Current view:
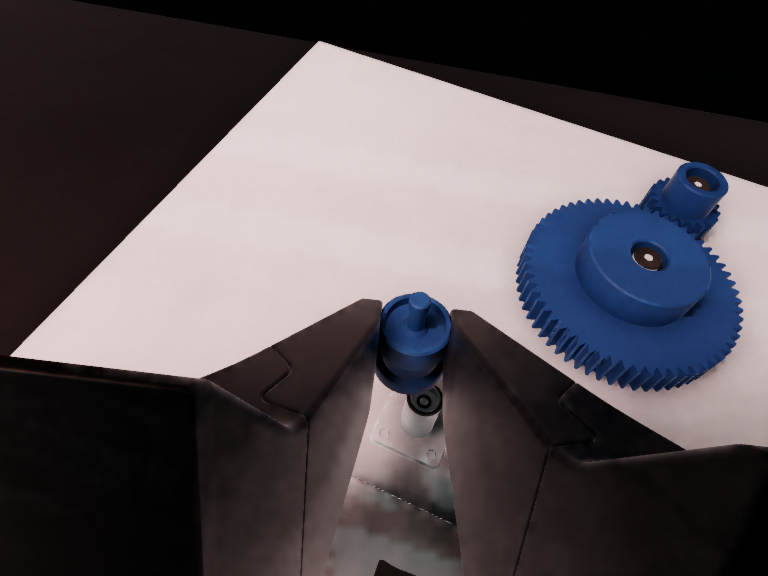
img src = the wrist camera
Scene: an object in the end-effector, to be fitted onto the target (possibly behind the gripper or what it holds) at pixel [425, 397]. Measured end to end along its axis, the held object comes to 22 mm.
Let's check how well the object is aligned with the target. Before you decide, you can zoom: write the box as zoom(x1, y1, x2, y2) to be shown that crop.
zoom(290, 250, 490, 450)
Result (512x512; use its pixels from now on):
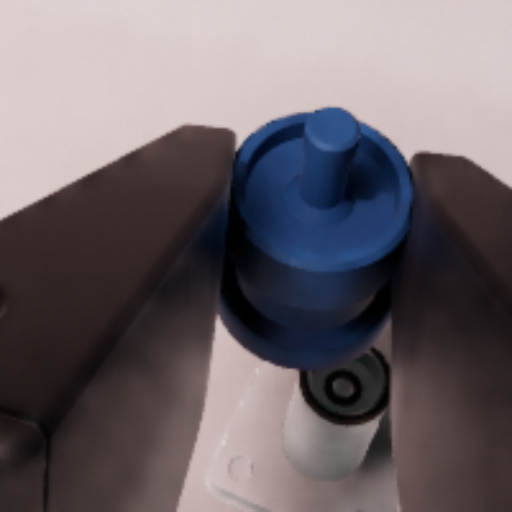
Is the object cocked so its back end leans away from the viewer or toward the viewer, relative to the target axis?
away
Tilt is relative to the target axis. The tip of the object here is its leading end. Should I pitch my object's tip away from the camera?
Yes.
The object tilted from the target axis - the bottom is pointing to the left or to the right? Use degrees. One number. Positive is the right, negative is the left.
+2
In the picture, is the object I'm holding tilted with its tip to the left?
No
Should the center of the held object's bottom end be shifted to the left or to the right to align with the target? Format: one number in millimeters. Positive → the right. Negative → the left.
+5.6
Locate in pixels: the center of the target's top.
[347, 377]
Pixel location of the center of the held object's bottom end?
[303, 288]
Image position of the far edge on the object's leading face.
[328, 214]
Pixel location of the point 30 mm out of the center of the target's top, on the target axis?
[409, 208]
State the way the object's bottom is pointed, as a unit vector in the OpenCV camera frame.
[-0.05, 0.60, 0.80]
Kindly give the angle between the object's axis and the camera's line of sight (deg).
29
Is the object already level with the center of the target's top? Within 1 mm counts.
no
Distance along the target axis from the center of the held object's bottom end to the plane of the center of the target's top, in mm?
15.3 mm
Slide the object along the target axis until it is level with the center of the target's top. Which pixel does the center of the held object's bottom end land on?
[283, 365]
